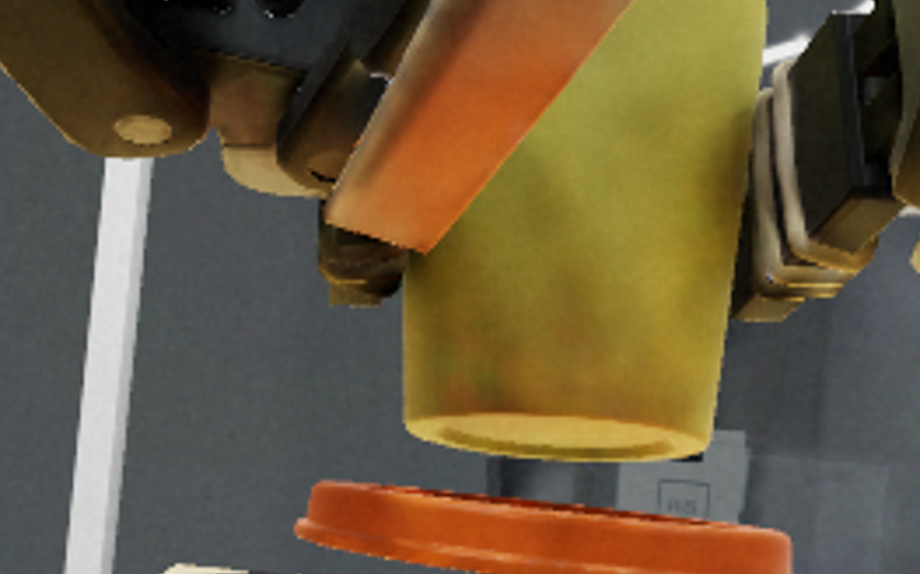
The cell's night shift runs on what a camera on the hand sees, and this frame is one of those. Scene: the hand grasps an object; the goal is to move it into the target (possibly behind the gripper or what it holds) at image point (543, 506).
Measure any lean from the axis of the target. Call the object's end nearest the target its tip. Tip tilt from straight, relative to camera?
7° toward the camera.
